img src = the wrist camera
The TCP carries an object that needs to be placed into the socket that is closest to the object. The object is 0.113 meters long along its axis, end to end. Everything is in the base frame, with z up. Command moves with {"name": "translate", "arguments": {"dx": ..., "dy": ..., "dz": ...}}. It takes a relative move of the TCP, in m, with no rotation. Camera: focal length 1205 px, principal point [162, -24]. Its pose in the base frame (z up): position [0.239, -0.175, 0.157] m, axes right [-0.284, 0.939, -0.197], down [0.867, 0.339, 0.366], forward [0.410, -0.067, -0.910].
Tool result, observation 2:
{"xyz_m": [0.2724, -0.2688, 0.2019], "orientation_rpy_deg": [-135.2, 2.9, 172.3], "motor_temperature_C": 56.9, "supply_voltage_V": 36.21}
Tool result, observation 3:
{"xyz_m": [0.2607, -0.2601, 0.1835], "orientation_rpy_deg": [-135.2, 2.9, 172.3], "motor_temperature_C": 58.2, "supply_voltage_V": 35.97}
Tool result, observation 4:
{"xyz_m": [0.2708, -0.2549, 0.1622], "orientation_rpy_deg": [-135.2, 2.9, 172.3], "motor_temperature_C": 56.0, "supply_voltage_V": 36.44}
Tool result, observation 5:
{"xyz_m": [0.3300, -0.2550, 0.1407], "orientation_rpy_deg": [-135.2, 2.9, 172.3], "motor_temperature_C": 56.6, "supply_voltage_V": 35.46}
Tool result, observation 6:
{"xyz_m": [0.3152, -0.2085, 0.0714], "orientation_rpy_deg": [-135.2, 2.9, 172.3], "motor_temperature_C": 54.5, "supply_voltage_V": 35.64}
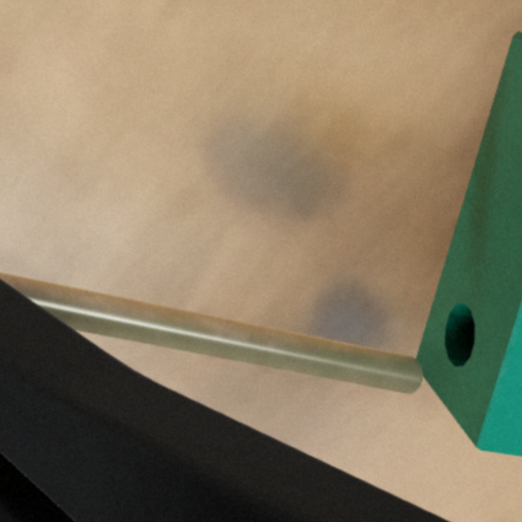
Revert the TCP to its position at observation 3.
{"name": "translate", "arguments": {"dx": -0.0545, "dy": -0.0516, "dz": 0.1121}}

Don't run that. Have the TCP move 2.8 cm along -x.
{"name": "translate", "arguments": {"dx": -0.0280, "dy": 0.0000, "dz": 0.0000}}
